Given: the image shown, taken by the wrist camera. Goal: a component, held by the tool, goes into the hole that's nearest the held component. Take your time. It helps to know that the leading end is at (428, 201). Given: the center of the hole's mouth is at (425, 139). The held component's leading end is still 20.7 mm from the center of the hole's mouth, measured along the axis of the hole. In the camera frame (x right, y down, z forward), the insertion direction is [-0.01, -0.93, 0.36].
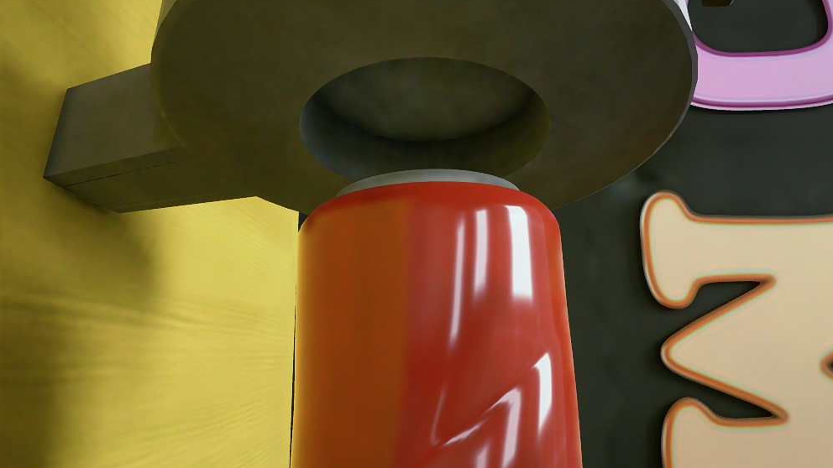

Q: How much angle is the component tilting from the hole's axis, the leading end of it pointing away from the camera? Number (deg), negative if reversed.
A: -6
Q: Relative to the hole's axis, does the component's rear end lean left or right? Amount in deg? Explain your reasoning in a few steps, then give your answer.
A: Leading end at (428, 201)
50 mm back along its center line: (431, 400)
If it were straight, that would be at (430, 400)
The difference has a component of 1.4 px right
At about 4.3 px/mm, that's 1.4 / 4.3 = 0.3 mm
Its rear end leans asin(0.3 / 50) = 0° that way
Answer: 0 degrees
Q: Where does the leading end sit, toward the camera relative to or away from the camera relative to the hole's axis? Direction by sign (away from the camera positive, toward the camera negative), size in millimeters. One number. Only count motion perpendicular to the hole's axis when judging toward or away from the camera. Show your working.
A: Leading end at (428, 201), hole at (425, 139)
Gap along the axis ≈ 20.7 mm
Pushed straight in, it lands at (427, 132)
Its miss has a component of 6.6 px toward the camera
Scale that way ≈ 1.91 px/mm
Offset = 6.6 / 1.91 = 3.5 mm
Answer: -3.5
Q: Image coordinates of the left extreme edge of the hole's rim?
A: (302, 140)
